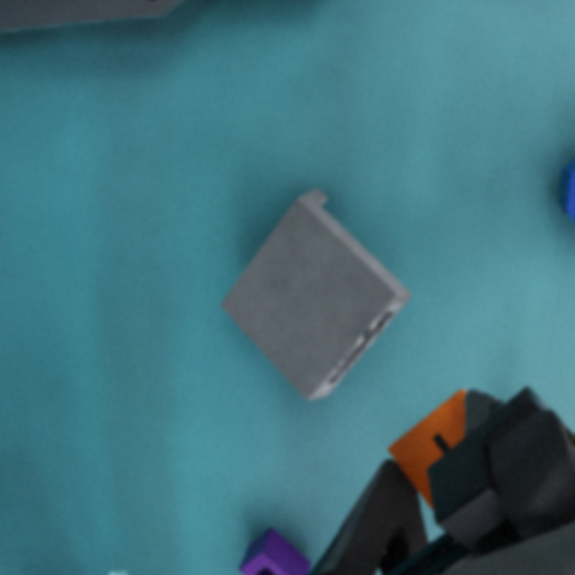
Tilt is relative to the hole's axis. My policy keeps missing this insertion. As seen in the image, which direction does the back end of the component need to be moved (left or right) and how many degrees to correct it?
Right, 7 degrees
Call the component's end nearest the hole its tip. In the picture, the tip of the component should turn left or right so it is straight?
left
